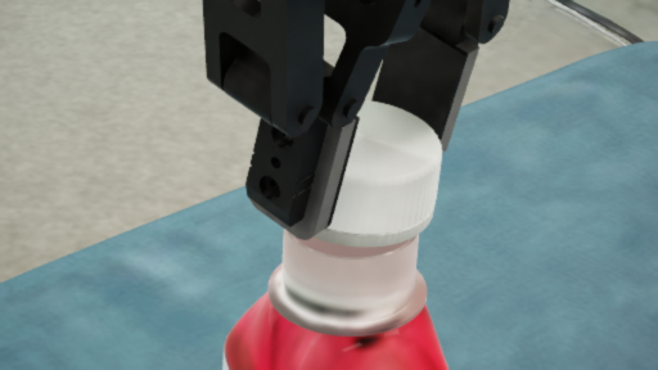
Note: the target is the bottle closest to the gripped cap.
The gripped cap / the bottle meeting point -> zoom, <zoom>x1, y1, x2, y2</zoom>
<zoom>220, 70, 450, 300</zoom>
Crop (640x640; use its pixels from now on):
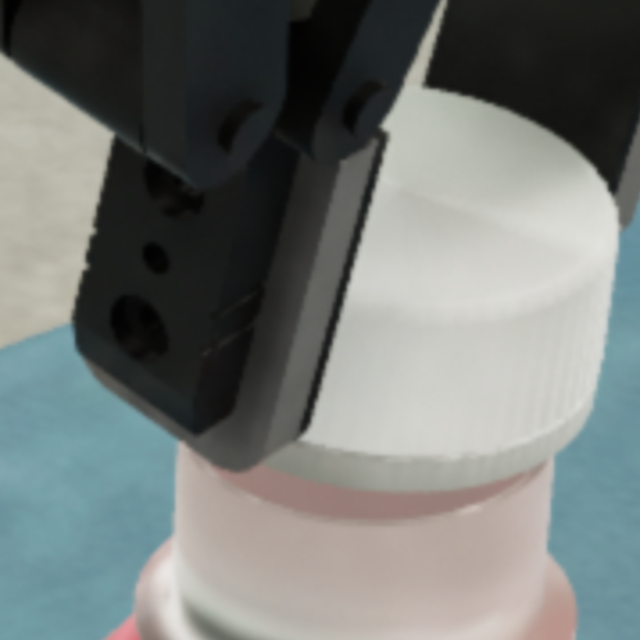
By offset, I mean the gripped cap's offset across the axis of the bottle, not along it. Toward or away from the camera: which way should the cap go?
Toward the camera
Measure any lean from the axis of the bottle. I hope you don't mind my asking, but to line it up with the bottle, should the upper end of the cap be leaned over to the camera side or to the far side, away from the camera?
Far side
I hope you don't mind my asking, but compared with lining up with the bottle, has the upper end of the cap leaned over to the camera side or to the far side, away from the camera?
Camera side
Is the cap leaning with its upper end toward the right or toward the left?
Its upper end is leaning toward the right.
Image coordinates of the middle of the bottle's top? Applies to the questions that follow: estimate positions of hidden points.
(367, 423)
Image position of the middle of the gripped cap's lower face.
(372, 366)
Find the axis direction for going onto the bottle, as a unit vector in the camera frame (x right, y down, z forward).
[-0.03, 0.85, 0.52]
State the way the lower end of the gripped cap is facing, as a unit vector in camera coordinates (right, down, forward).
[-0.10, 0.83, 0.55]
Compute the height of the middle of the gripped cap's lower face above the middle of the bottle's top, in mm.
3.5
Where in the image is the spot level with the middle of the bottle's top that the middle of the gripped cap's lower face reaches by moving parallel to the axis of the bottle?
(370, 398)
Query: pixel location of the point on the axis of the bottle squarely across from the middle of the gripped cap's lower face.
(369, 391)
